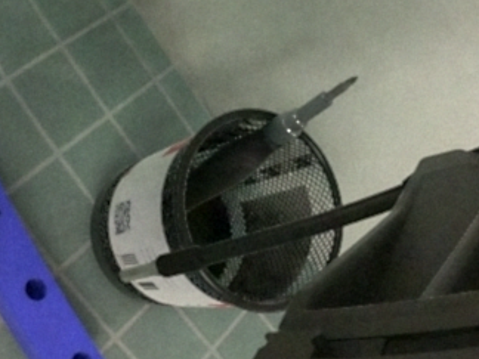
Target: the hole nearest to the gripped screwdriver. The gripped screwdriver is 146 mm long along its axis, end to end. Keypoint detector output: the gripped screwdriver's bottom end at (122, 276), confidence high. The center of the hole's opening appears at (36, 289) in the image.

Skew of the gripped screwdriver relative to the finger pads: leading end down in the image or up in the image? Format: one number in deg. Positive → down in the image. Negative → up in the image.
-1
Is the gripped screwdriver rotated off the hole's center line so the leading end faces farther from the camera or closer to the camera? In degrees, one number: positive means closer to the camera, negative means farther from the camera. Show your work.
Leading end at (122, 276)
50 mm back along its center line: (256, 240)
If it were straight, that would be at (206, 269)
The difference has a component of 64.6 px farther from the camera
At about 2.92 px/mm, that's 64.6 / 2.92 = 22.1 mm
Its tail end leans asin(22.1 / 50) = 26° that way, so its leading end points closer to the camera
Answer: 26
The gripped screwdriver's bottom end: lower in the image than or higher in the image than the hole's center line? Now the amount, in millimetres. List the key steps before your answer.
Leading end at (122, 276), hole at (36, 289)
Gap along the axis ≈ 84.9 mm
Pushed straight in, it lands at (40, 280)
Its miss has a component of 9.2 px up in the image
Scale that way ≈ 2.2 px/mm
Offset = 9.2 / 2.2 = 4.2 mm
Answer: 4.2 mm higher
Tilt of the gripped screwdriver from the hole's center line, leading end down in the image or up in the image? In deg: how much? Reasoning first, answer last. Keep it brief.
Leading end at (122, 276)
50 mm back along its center line: (256, 240)
If it were straight, that would be at (206, 269)
The difference has a component of 25.9 px up in the image
At about 3.53 px/mm, that's 25.9 / 3.53 = 7.3 mm
Its tail end leans asin(7.3 / 50) = 8° that way, so its leading end points down in the image
Answer: 8° down
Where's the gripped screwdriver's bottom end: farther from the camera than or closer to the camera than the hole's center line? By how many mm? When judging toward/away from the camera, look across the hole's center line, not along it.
2.4 mm farther
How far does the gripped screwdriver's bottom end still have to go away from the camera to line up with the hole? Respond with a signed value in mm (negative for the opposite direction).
-2.4
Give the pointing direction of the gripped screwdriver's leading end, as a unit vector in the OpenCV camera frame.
[-0.86, 0.39, 0.33]
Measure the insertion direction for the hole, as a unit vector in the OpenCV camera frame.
[-0.59, 0.36, 0.73]
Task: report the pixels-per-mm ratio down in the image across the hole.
2.2
